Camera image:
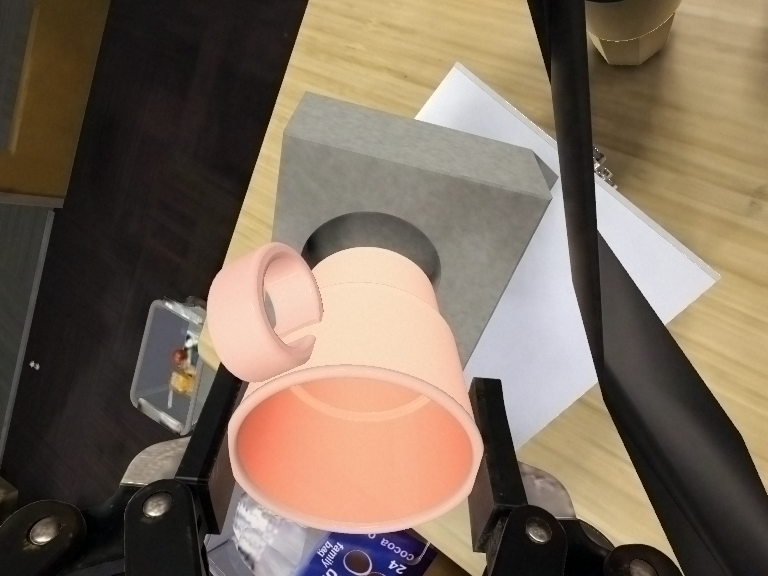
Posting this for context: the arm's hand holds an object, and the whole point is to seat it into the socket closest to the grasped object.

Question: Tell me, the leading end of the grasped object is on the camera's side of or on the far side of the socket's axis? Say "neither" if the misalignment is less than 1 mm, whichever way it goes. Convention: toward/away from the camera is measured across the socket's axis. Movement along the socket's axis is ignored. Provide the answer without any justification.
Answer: far side
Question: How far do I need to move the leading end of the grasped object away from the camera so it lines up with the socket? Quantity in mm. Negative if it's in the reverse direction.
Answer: -5.0
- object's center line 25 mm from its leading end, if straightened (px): (362, 354)
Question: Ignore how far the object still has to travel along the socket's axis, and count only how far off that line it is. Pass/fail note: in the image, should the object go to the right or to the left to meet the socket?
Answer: To the left
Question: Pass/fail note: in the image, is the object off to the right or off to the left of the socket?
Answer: Off to the right
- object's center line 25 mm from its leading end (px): (364, 350)
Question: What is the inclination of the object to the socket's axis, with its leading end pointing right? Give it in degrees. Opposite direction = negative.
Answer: -1.0
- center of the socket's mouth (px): (370, 273)
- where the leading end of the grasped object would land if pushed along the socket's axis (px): (370, 284)
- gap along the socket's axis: 10.3 mm
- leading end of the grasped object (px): (368, 302)
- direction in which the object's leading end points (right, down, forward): [0.03, -0.57, 0.82]
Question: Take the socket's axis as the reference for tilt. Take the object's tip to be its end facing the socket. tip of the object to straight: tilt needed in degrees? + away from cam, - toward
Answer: -4.6°
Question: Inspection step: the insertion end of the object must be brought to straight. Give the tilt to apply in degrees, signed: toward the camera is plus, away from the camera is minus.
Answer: 4.6°
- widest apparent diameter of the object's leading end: 133 px
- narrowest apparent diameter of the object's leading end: 107 px
